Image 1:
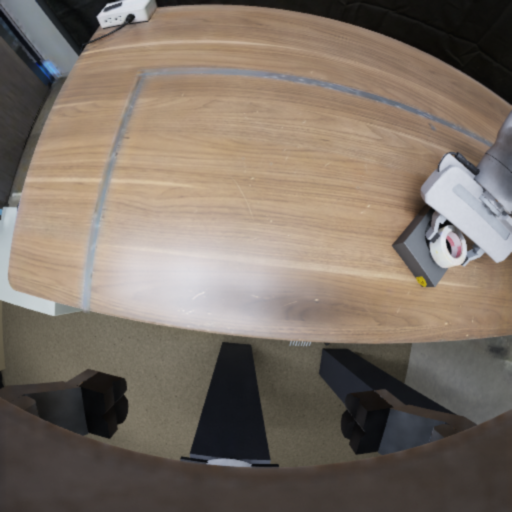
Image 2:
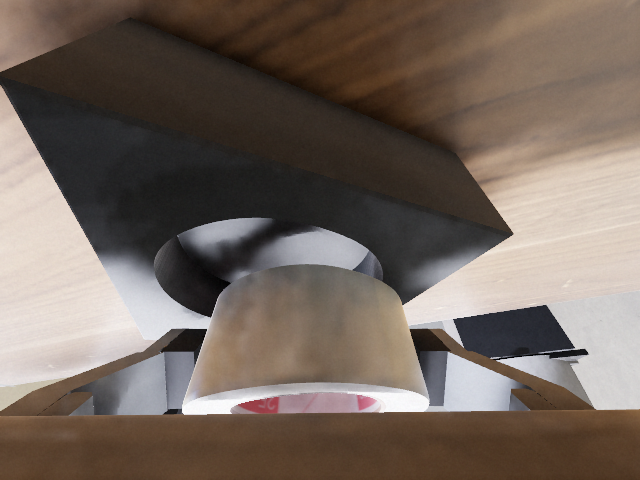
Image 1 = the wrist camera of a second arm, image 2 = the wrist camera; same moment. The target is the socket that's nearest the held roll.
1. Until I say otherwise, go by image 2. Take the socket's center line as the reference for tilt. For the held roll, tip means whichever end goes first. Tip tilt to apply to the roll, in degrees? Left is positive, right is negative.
+2°

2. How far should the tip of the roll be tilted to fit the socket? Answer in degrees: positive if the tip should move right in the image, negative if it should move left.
-2°

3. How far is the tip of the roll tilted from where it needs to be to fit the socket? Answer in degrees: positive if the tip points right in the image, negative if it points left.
+2°

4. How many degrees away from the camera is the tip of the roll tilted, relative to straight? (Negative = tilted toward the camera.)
7°

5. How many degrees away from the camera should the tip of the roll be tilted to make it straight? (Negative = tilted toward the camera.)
-7°

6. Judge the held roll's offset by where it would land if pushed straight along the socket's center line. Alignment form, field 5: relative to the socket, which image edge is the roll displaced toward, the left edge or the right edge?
Right edge

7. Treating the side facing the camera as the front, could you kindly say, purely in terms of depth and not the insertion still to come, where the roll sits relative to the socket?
Behind it

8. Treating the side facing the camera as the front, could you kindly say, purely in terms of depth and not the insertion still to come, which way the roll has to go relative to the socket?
Toward the front

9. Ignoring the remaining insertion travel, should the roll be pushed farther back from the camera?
No.
